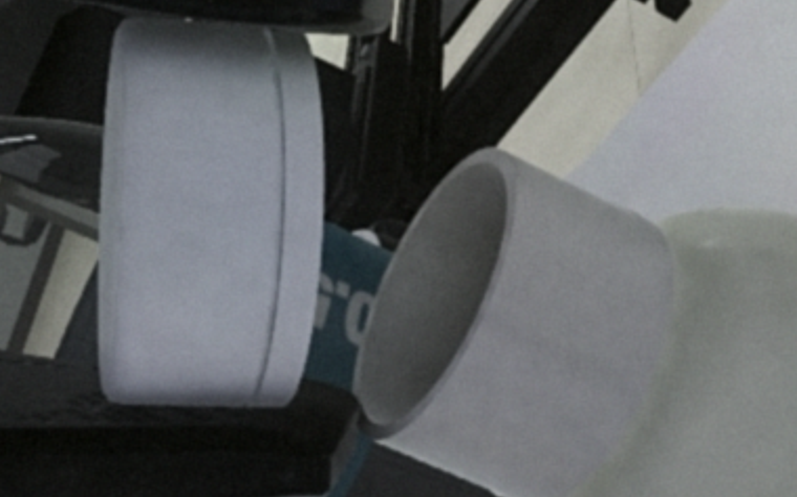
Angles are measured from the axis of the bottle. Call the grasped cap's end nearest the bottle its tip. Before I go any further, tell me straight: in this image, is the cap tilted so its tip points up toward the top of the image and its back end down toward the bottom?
Yes
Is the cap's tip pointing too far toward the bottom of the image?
No
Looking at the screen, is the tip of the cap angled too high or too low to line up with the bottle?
Too high
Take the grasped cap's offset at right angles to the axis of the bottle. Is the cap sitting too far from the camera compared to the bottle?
Yes
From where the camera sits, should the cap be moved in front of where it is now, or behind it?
in front
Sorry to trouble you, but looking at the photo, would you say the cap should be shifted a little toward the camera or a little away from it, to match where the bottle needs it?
toward
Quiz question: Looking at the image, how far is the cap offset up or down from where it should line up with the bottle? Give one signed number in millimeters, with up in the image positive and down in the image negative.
+1 mm
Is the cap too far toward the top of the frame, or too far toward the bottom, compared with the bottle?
Too far toward the top
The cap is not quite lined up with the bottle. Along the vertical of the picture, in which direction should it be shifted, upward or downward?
Downward
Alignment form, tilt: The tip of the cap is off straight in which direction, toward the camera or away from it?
The tip is off straight by 2.0° toward the camera.
